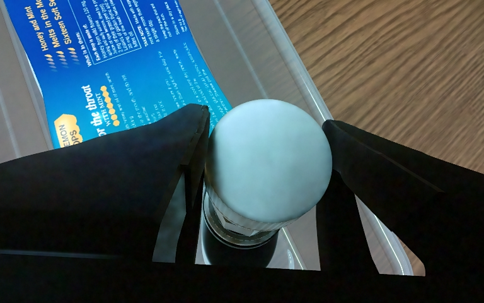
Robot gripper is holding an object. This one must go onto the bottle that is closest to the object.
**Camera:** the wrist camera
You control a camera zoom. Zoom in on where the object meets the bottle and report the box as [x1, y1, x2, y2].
[170, 100, 360, 290]
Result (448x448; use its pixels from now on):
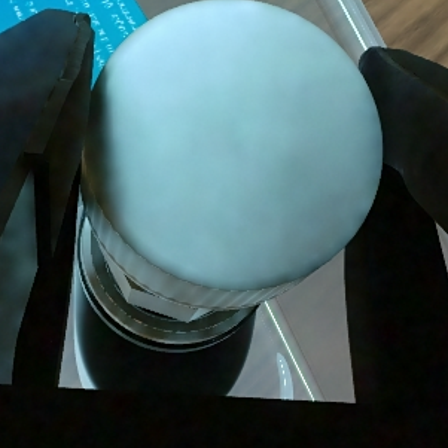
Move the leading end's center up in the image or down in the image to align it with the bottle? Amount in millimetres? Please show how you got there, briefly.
Leading end at (214,173), bottle at (189,221)
Gap along the axis ≈ 29.4 mm
Pushed straight on, it lands at (187,232)
Its miss has a component of 11.4 px down in the image
Scale that way ≈ 7.08 px/mm
Offset = 11.4 / 7.08 = 1.6 mm
Answer: Up, 1.6 mm
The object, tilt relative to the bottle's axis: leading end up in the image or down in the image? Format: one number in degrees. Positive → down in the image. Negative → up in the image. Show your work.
Leading end at (214,173)
10 mm back along its center line: (227,151)
If it were straight, that would be at (227,145)
The difference has a component of 5.2 px down in the image
At about 9.52 px/mm, that's 5.2 / 9.52 = 0.5 mm
Its tail end leans asin(0.5 / 10) = 3° that way, so its leading end points up in the image
Answer: -3
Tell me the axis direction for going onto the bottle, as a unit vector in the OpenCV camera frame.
[-0.08, 0.33, 0.94]
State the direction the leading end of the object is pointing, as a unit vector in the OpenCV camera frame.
[-0.08, 0.28, 0.96]
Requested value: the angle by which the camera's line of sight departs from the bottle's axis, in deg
15 deg
